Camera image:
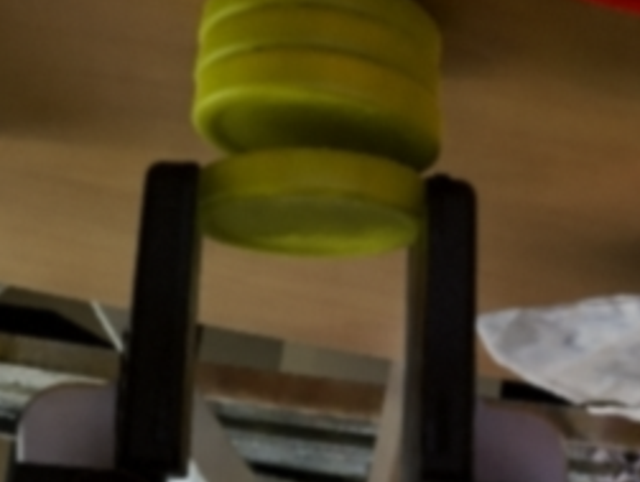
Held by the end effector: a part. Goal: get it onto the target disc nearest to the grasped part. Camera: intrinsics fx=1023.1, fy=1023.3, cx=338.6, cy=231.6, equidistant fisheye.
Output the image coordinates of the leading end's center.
(310, 187)
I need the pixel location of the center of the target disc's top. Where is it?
(314, 143)
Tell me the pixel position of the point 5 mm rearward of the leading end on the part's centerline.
(309, 224)
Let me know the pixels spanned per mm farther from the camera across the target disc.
2.8
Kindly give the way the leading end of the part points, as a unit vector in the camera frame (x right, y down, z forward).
[0.03, -0.96, 0.27]
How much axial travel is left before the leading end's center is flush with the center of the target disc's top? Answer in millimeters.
3.9 mm
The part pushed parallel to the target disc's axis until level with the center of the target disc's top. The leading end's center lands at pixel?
(315, 159)
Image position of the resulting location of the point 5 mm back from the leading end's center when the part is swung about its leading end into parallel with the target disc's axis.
(305, 224)
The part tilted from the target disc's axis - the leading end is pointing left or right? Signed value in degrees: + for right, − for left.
-6.8
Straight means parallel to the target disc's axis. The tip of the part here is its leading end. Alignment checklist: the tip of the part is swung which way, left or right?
left
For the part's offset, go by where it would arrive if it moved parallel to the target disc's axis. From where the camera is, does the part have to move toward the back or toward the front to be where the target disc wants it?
front
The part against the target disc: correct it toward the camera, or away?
toward the camera
